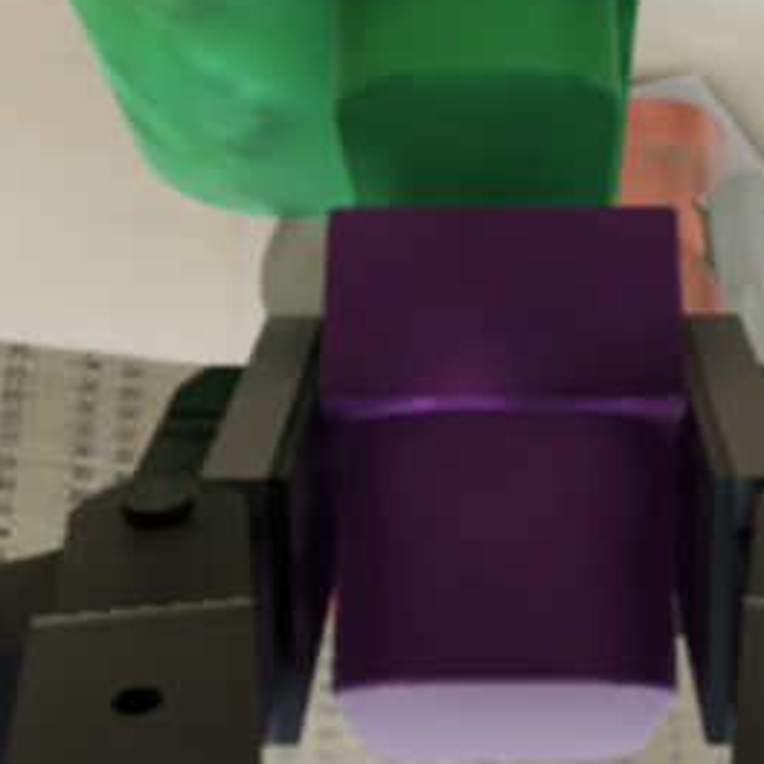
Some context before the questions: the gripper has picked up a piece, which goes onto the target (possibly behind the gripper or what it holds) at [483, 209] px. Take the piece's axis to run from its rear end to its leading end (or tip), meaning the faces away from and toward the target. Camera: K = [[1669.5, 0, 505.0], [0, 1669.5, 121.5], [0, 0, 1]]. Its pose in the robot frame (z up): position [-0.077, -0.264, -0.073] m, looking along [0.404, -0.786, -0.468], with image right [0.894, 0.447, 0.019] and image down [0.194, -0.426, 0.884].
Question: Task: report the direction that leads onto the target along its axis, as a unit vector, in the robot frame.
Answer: [0.00, 0.00, -1.00]
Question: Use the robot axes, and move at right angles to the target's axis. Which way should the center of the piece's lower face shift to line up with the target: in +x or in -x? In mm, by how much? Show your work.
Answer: Move right ≈ -1.9 mm, along [0.89, 0.45, 0.00]
Move away from the camera ≈ -3.0 mm, along [0.45, -0.89, 0.00]
x: -1.9 × 0.89 + -3.0 × 0.45 = -3.0 mm
=> -x, 3.0 mm
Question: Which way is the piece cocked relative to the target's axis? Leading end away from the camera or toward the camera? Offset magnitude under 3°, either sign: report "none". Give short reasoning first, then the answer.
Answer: Leading end at (503, 327)
30 mm back along its center line: (504, 627)
If it were straight, that would be at (508, 625)
The difference has a component of 1.5 px away from the camera
At about 2.11 px/mm, that's 1.5 / 2.11 = 0.7 mm
Its rear end leans asin(0.7 / 30) = 1° that way, so its leading end points toward the camera
=> none
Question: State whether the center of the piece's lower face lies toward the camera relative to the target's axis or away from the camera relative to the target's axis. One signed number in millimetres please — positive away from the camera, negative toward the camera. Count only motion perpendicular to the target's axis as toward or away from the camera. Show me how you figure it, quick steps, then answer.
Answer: Leading end at (503, 327), target at (483, 209)
Gap along the axis ≈ 12.1 mm
Pushed straight on, it lands at (500, 221)
Its miss has a component of 11.7 px away from the camera
Scale that way ≈ 3.95 px/mm
Offset = 11.7 / 3.95 = 3.0 mm
=> 3.0
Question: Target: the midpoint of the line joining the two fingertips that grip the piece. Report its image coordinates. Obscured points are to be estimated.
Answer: (504, 438)
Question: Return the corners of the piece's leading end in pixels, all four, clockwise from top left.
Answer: (326, 205), (679, 204), (630, 415), (376, 416)
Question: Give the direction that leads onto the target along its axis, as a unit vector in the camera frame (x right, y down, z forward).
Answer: [-0.02, -0.88, 0.47]
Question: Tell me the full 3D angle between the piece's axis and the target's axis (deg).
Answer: 2°
